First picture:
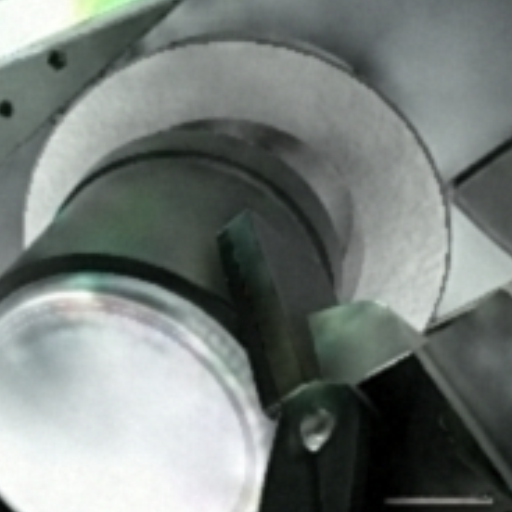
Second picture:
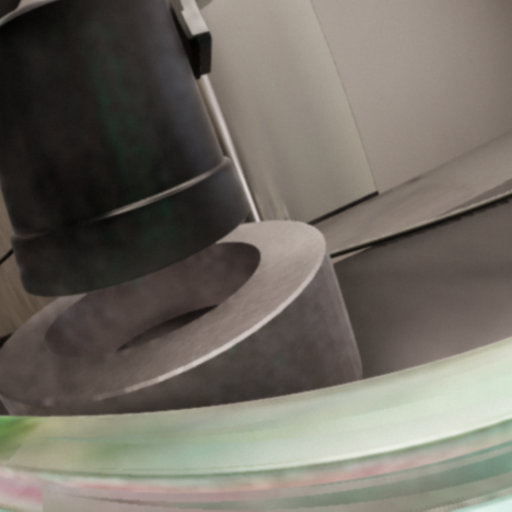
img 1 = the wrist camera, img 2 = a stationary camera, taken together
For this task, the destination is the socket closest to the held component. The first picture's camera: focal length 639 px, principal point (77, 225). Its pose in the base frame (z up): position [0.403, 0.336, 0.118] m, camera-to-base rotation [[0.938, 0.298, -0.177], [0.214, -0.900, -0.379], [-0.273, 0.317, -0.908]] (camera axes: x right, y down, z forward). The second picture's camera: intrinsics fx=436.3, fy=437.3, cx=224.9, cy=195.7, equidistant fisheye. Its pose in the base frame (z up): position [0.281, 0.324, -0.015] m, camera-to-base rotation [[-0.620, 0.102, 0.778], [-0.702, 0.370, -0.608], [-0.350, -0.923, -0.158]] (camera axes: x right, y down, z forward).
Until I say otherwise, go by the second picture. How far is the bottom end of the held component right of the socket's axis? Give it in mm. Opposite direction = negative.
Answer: 2.3
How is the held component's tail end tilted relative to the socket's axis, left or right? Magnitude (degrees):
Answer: right, 3 deg
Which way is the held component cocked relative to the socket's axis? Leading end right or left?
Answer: left
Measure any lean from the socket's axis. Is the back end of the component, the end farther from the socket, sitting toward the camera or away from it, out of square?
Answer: Toward the camera
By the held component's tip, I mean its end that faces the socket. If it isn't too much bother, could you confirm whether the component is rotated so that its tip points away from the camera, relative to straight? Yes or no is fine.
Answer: Yes
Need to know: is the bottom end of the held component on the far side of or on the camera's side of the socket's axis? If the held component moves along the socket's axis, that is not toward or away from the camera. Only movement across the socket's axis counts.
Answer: camera's side
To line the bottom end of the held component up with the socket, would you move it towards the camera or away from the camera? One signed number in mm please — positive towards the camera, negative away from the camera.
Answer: -5.8
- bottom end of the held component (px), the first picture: (189, 270)
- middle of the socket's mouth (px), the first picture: (217, 253)
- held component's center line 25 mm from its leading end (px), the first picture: (169, 312)
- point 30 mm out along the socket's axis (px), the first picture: (208, 297)
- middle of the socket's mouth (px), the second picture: (149, 291)
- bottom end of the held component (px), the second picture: (135, 241)
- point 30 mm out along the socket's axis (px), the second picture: (113, 209)
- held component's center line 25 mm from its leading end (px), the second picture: (108, 165)
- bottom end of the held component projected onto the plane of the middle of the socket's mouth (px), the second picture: (157, 293)
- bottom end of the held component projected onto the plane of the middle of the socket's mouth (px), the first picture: (196, 246)
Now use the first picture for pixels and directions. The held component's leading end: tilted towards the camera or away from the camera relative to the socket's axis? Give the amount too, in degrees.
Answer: towards, 1 deg
